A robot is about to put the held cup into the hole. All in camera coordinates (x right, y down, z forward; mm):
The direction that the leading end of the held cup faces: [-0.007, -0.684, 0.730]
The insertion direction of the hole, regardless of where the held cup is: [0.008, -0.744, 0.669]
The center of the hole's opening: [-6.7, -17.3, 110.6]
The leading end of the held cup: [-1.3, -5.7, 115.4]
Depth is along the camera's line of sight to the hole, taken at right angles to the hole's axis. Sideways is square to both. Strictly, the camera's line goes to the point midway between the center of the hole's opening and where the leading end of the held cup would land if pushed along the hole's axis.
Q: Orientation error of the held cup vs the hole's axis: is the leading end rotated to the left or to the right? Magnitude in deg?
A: 1° left
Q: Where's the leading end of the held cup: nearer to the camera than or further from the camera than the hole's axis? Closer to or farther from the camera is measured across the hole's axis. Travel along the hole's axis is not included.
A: further
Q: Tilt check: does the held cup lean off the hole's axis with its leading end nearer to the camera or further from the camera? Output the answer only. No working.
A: further
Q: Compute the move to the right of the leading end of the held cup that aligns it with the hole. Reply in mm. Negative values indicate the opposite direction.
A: -6
